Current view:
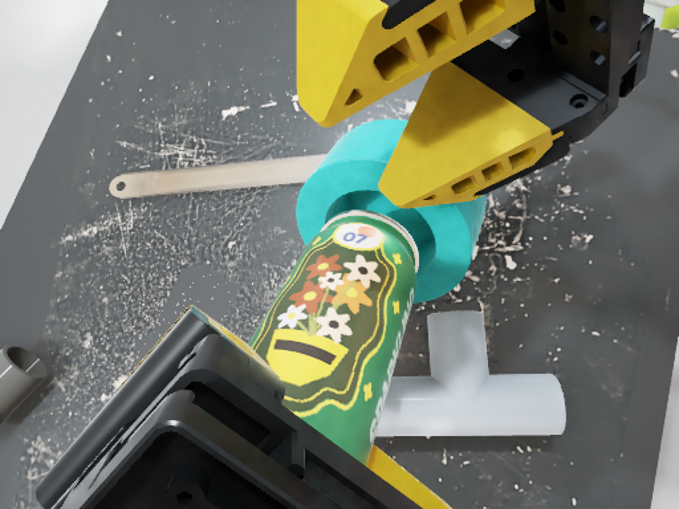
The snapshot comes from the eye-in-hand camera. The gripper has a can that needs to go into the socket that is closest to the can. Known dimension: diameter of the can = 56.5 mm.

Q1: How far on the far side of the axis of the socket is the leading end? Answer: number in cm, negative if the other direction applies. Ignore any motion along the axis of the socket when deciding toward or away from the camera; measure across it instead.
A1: 0.29
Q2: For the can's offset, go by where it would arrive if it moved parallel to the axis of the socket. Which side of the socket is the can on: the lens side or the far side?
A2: the far side
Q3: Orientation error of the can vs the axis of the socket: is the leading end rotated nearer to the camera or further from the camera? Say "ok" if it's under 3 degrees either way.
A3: further
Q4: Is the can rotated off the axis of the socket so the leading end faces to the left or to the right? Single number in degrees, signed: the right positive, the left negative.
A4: -3
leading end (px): (367, 253)
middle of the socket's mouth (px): (378, 239)
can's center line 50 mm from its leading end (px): (337, 323)
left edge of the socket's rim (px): (326, 212)
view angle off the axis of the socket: 45 degrees
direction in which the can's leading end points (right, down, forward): [0.30, -0.60, 0.74]
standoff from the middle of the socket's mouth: 0.97 cm
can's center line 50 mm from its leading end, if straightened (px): (328, 326)
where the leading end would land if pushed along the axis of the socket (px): (373, 241)
